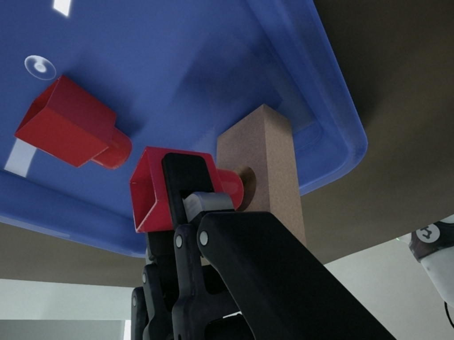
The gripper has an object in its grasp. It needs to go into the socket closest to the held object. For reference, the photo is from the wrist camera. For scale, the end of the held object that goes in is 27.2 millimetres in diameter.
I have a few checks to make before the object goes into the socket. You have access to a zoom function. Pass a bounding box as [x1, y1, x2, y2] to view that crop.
[130, 80, 330, 280]
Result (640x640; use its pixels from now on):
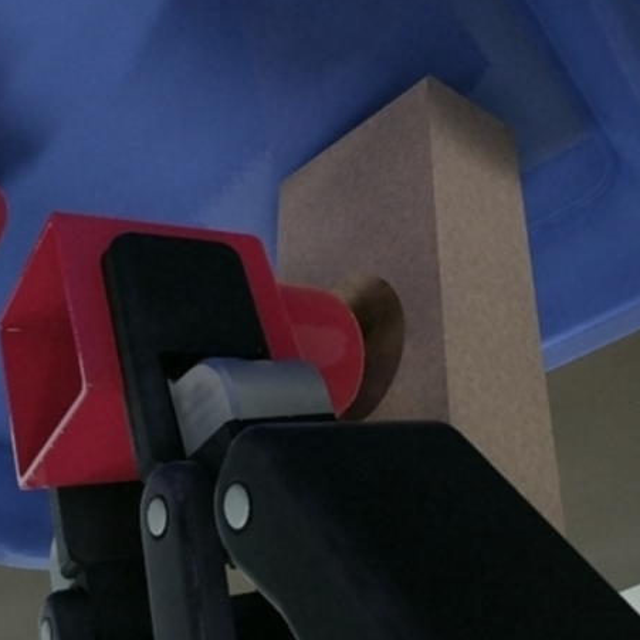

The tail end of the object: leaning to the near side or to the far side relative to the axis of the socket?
Near side

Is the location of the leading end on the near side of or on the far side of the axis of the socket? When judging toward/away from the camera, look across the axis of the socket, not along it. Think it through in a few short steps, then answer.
Leading end at [330, 357], socket at [347, 351]
Gap along the axis ≈ 4.1 mm
Pushed straight in, it lands at [345, 362]
Its miss has a component of 2.5 px to the near side
Scale that way ≈ 3.12 px/mm
Offset = 2.5 / 3.12 = 0.8 mm
Final answer: Near side

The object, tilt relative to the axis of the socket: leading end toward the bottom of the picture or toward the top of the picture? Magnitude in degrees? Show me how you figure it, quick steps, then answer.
Leading end at [330, 357]
50 mm back along its center line: [79, 352]
If it were straight, that would be at [91, 275]
The difference has a component of 76.8 px toward the bottom of the picture
At about 6.36 px/mm, that's 76.8 / 6.36 = 12.1 mm
Its tail end leans asin(12.1 / 50) = 14° that way, so its leading end points toward the top of the picture
Final answer: 14 degrees up

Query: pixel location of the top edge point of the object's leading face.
[338, 297]

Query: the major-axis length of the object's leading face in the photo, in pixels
122

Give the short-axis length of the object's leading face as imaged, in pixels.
75

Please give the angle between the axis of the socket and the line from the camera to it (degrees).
52

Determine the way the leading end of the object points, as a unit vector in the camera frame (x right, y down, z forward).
[0.80, 0.06, 0.60]

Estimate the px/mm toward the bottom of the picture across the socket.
5.1
